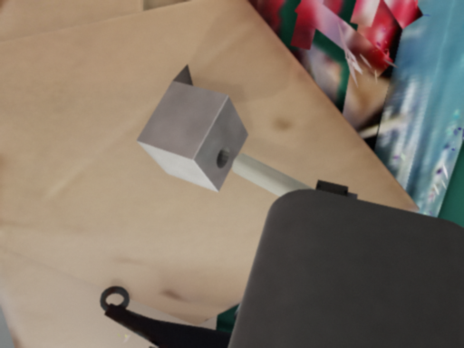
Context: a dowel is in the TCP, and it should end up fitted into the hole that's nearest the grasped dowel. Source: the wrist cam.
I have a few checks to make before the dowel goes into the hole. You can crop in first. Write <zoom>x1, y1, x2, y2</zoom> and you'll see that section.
<zoom>190, 120, 300, 230</zoom>
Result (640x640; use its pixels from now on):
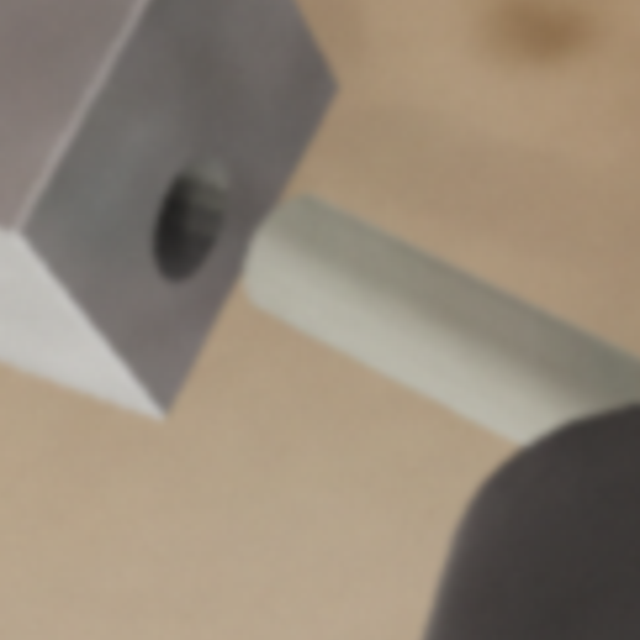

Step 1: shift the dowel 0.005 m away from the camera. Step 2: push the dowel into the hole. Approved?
No. That move goes the wrong way. Swing the dowel's tail end 8.4° up in the image, pivoting on its leading end. Shift the dowel 0.005 m toward the camera. Then guide it straight in.
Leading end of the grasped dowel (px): [274, 245]
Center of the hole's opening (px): [191, 218]
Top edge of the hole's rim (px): [212, 154]
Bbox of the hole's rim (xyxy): [154, 153, 226, 282]
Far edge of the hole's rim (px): [220, 228]
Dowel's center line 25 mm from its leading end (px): [523, 372]
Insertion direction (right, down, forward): [-0.85, -0.29, 0.44]
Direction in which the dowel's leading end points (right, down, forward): [-0.79, -0.43, 0.43]
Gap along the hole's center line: 0.006 m
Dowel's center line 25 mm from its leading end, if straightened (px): [540, 330]
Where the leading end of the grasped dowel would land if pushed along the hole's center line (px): [216, 226]
